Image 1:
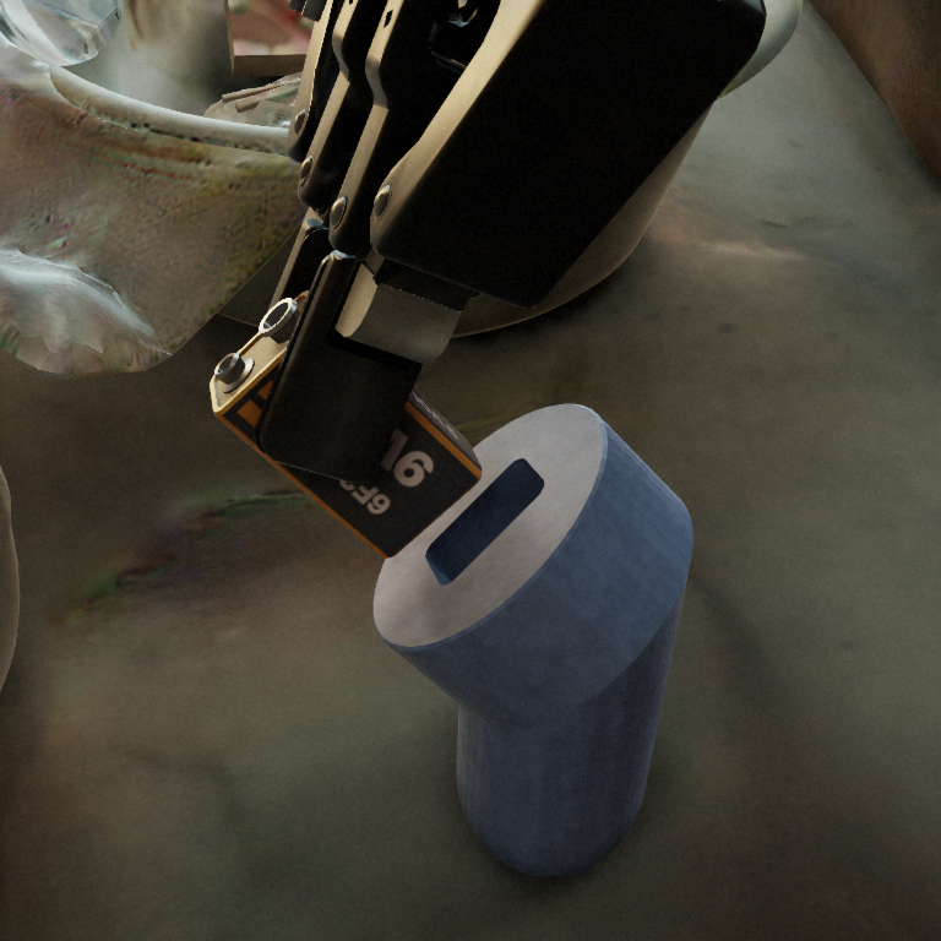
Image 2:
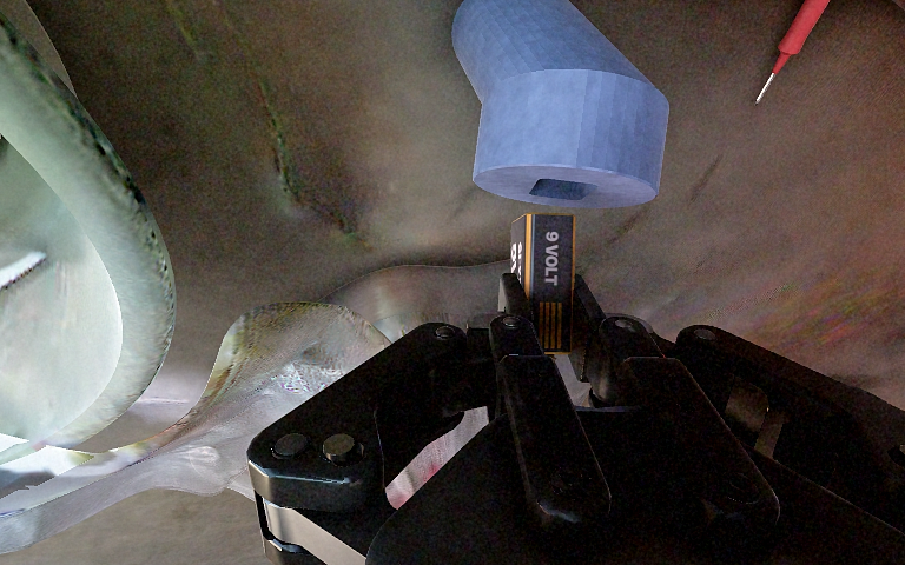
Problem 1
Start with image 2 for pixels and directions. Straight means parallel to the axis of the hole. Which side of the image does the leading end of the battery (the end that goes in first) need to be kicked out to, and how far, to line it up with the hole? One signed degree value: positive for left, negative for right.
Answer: -6°
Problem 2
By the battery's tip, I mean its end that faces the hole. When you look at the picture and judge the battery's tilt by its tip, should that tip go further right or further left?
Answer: The tip should go further right.
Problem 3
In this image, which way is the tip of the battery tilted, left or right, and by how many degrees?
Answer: Left, 6 degrees
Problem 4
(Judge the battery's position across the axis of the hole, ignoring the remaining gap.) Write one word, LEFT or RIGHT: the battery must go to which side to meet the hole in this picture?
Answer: RIGHT
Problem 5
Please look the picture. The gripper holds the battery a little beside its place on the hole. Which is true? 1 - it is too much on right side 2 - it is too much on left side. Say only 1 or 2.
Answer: 2
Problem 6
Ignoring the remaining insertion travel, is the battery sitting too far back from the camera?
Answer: Yes.
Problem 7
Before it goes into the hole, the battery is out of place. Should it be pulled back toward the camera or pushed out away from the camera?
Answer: Pulled back
